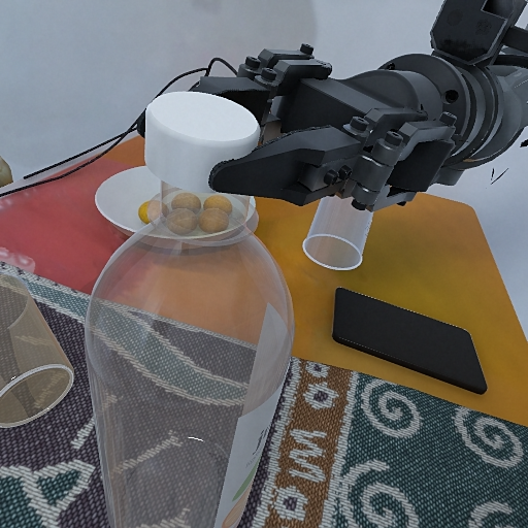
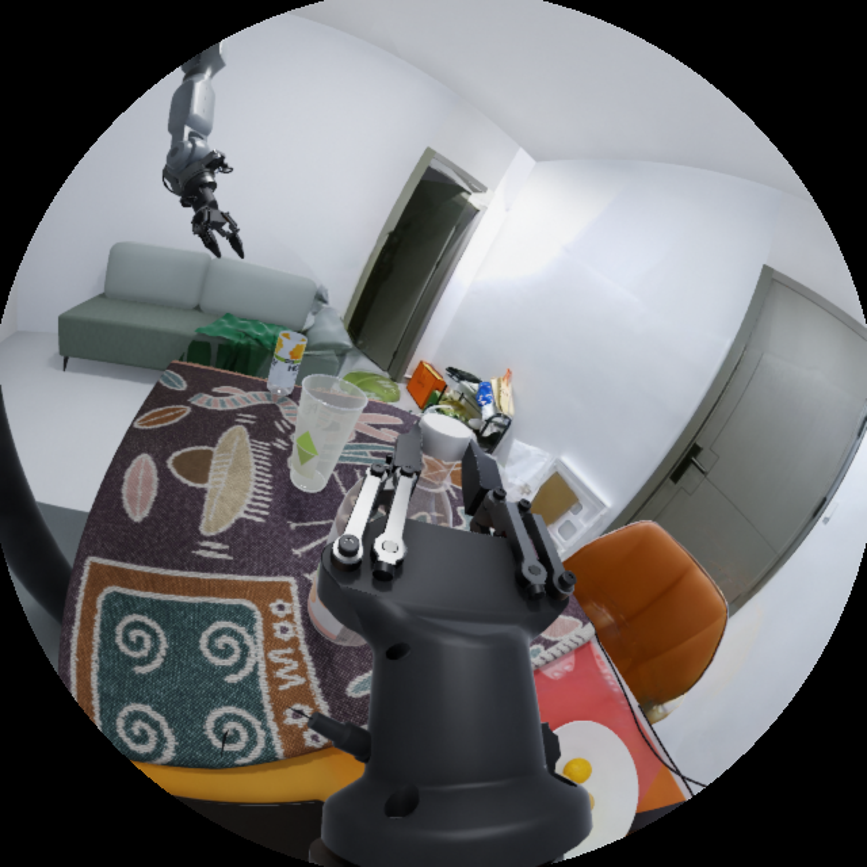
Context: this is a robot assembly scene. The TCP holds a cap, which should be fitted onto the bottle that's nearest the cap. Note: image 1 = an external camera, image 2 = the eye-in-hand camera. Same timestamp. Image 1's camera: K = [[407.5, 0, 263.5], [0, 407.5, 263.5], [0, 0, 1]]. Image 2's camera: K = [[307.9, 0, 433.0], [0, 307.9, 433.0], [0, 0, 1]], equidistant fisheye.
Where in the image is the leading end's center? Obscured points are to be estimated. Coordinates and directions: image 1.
(199, 162)

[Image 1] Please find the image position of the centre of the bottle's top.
(204, 208)

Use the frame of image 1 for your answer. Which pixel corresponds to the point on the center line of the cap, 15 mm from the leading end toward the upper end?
(205, 115)

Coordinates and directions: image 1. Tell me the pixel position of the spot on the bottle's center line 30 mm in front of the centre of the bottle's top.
(212, 118)

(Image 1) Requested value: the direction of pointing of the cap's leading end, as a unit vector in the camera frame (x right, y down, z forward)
[-0.21, 0.71, 0.67]

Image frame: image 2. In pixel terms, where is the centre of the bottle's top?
(426, 469)

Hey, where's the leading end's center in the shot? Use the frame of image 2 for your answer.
(438, 446)

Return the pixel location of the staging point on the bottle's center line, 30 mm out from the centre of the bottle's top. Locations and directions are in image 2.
(447, 430)

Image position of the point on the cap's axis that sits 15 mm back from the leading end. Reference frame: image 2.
(447, 425)

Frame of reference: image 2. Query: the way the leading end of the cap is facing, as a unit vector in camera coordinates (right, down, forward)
[-0.32, 0.86, 0.38]

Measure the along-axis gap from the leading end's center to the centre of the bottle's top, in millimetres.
16 mm

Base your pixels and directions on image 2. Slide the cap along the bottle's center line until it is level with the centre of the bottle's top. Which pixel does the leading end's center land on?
(427, 467)

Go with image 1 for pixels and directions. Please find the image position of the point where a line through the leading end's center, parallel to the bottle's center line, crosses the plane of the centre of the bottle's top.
(195, 209)

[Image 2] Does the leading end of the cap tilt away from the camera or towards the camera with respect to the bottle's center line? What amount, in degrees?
towards, 1°

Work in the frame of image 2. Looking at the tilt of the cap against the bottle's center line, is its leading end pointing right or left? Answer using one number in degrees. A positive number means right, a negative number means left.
7

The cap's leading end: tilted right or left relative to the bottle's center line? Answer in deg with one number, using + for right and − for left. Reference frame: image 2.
7

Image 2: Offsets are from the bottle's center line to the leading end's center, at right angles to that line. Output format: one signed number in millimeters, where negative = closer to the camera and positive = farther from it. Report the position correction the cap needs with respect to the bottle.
-3

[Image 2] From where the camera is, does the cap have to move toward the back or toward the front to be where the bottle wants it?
front
